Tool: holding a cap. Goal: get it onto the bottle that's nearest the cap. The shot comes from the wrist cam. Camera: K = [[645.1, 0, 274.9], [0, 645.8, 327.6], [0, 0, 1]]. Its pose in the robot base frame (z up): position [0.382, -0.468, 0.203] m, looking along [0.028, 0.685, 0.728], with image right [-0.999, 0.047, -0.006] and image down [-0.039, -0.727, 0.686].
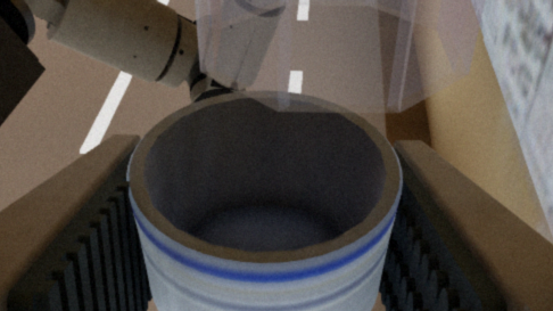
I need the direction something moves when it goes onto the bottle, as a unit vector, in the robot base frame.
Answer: [0.00, 0.00, -1.00]
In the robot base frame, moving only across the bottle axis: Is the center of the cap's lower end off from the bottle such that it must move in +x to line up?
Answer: No
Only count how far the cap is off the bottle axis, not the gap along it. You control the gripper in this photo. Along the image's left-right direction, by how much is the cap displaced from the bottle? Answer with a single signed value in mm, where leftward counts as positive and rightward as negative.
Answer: +7.3 mm
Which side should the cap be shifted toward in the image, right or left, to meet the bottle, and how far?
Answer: Right, 7.3 mm
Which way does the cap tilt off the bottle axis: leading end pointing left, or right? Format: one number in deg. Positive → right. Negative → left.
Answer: 1
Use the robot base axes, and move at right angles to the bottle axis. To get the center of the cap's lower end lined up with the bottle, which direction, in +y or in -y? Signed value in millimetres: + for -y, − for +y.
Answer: 1.5
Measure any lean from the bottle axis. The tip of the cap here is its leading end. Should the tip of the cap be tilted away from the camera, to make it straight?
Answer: Yes
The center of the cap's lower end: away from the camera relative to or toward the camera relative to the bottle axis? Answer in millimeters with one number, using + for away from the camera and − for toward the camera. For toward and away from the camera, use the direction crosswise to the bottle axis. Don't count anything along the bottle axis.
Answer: 1.5
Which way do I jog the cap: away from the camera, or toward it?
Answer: toward
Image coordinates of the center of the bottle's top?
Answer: (333, 49)
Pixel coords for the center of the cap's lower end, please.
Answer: (265, 165)
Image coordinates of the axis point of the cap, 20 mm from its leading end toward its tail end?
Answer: (264, 276)
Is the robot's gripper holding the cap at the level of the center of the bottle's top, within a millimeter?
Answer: No
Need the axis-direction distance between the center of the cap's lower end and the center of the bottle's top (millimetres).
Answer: 15.1 mm
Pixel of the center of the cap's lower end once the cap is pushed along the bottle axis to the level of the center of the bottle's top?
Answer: (264, 41)
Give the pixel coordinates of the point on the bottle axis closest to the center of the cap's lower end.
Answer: (324, 174)
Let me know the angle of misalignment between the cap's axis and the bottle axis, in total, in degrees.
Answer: 5°
